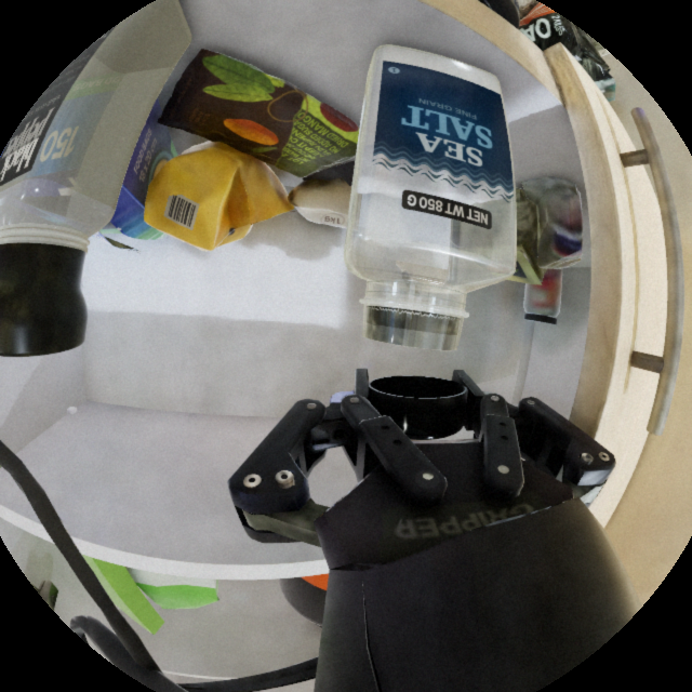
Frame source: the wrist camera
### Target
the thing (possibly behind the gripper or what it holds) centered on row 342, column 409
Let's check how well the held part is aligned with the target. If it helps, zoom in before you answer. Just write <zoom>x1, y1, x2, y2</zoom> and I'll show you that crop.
<zoom>280, 250, 520, 490</zoom>
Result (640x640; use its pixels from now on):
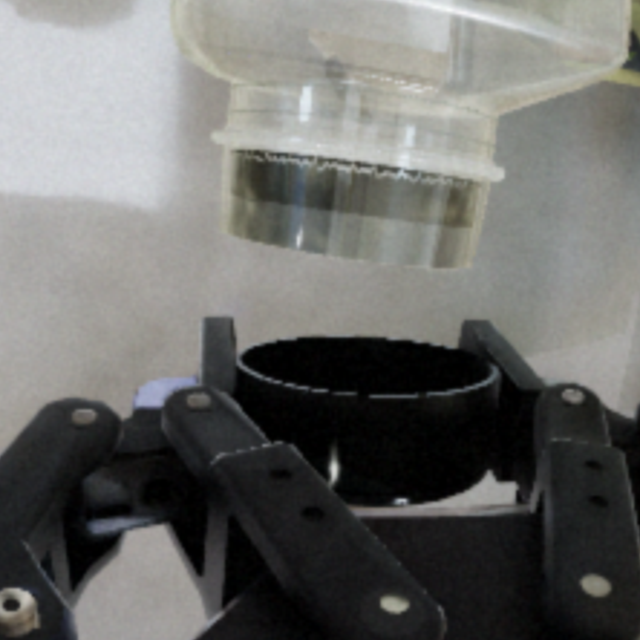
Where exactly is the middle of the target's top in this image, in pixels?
(346, 246)
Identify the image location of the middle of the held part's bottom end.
(366, 361)
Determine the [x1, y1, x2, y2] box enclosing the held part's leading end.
[233, 335, 500, 397]
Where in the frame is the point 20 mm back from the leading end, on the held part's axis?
(359, 454)
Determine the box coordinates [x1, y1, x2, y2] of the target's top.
[219, 227, 471, 270]
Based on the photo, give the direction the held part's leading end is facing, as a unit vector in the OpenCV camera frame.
[0.02, -1.00, -0.08]
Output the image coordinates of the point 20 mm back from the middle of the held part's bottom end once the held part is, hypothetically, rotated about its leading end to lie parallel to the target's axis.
(349, 452)
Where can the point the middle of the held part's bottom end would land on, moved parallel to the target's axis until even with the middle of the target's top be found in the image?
(384, 249)
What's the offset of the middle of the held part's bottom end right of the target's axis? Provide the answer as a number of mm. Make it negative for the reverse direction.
8
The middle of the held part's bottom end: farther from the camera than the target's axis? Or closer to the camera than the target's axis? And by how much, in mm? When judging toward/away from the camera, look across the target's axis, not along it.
Hard to tell from this view: probably between 7 mm closer and 18 mm farther. A closer look or another angle would help.
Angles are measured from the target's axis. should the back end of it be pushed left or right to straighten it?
left
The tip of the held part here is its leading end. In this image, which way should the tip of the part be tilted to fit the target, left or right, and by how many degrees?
Right, 6 degrees
